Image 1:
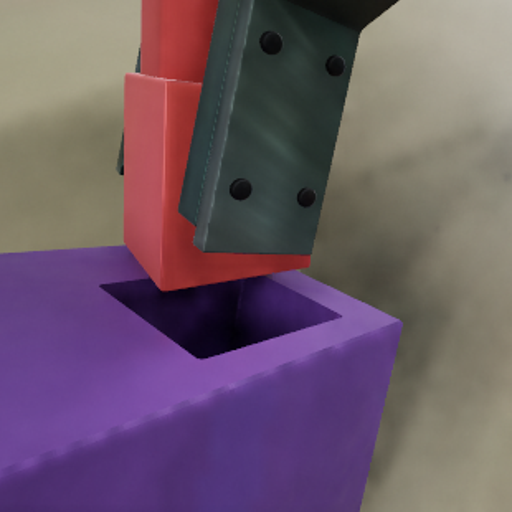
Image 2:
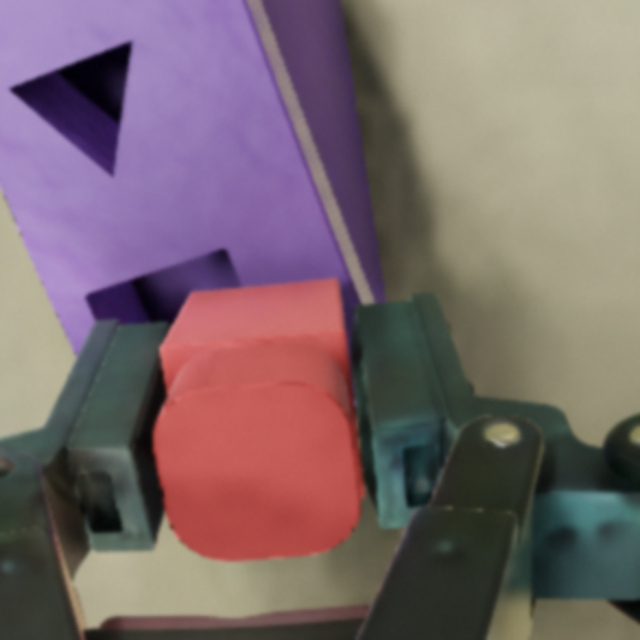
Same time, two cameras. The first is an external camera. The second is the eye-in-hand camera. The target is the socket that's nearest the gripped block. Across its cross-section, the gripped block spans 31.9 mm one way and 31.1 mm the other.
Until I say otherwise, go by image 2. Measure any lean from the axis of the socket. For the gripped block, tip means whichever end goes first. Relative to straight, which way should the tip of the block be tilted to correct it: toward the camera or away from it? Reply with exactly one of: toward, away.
toward
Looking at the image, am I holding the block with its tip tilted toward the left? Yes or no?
No
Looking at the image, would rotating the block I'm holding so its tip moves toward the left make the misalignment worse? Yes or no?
No
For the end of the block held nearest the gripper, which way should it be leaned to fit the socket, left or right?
right
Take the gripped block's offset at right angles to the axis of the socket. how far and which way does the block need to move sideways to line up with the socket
19.0 mm left
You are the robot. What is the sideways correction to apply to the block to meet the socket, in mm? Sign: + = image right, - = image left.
-19.0 mm
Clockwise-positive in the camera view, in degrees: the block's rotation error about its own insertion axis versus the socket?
14°
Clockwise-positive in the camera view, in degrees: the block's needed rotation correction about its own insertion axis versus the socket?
-14°
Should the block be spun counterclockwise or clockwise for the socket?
Counterclockwise
